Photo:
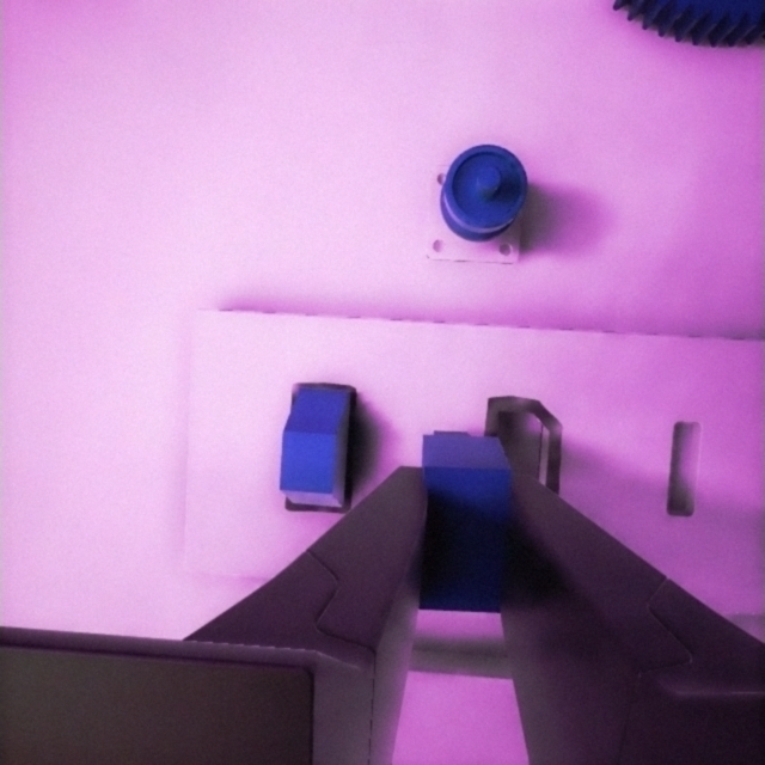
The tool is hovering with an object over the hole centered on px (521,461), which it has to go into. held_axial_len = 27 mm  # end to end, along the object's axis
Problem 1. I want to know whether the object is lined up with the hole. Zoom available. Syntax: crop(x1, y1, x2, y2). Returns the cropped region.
crop(290, 300, 580, 590)
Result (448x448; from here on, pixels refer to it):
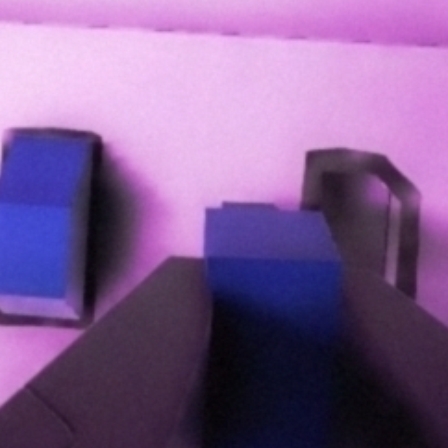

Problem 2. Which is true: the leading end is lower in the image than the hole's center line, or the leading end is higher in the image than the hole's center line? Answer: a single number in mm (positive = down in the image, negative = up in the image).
1.5

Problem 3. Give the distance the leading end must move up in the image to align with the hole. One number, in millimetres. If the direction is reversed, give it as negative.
1.5

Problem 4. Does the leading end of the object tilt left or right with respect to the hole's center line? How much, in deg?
1.1° left

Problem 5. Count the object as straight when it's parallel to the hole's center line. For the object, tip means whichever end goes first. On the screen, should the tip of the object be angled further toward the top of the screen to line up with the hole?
No

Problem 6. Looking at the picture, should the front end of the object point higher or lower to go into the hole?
lower
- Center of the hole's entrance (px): [357, 249]
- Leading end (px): [253, 274]
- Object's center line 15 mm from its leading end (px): [261, 323]
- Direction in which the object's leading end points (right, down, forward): [0.04, -0.20, 0.98]
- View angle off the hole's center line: 12.5°
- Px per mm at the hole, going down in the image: 8.4
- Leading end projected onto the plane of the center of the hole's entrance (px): [251, 260]
